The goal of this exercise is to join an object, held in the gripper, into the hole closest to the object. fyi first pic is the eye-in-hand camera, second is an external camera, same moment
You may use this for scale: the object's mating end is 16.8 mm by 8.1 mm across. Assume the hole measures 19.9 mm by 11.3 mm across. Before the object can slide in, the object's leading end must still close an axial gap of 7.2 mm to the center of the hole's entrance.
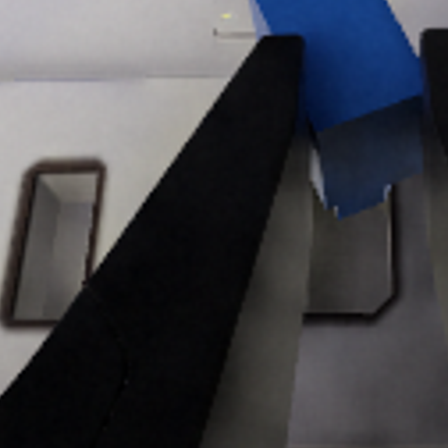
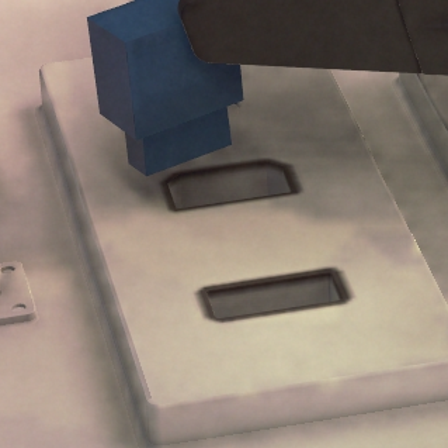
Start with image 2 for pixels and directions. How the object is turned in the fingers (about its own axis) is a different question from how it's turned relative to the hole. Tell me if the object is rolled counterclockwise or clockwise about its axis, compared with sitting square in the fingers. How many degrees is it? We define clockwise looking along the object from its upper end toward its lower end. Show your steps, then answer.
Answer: Across its lower end, its midline runs from (134, 168) to (219, 136)
Square in the fingers, that would run from (127, 160) to (226, 143)
So it's rolled about 21° counterclockwise
Final answer: Counterclockwise, 21°
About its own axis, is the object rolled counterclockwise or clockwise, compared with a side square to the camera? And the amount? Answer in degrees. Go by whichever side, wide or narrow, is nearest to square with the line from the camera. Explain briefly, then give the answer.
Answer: Across its lower end, its midline runs from (134, 168) to (219, 136)
Square to the camera, that would run from (126, 157) to (227, 146)
So it's rolled about 30° counterclockwise
Final answer: Counterclockwise, 30°
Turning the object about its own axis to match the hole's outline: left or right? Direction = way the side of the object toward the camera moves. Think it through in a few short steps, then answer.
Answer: Across its lower end, its midline runs from (134, 168) to (219, 136)
Matched to the hole, that would run from (127, 160) to (226, 143)
So it's rolled about 22° right
Final answer: Left
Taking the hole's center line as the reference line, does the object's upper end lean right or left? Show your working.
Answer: Lower end at (177, 152)
20 mm back along its center line: (165, 43)
If it were straight, that would be at (169, 43)
The difference has a component of 3.6 px left
At about 6.2 px/mm, that's 3.6 / 6.2 = 0.6 mm
Its upper end leans asin(0.6 / 20) = 2° that way, so its lower end points right
Final answer: Left
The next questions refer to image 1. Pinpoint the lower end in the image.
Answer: (343, 150)
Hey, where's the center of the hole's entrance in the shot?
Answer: (345, 235)
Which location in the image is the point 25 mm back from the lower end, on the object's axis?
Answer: (334, 33)
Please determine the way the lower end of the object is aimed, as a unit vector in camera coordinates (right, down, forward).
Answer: [0.04, 0.51, 0.86]
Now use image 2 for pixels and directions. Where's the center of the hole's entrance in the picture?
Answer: (228, 183)
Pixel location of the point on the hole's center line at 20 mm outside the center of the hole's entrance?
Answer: (221, 76)
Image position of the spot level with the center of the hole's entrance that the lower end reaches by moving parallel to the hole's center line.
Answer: (179, 190)
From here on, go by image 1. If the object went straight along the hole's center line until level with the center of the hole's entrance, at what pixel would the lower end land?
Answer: (345, 175)
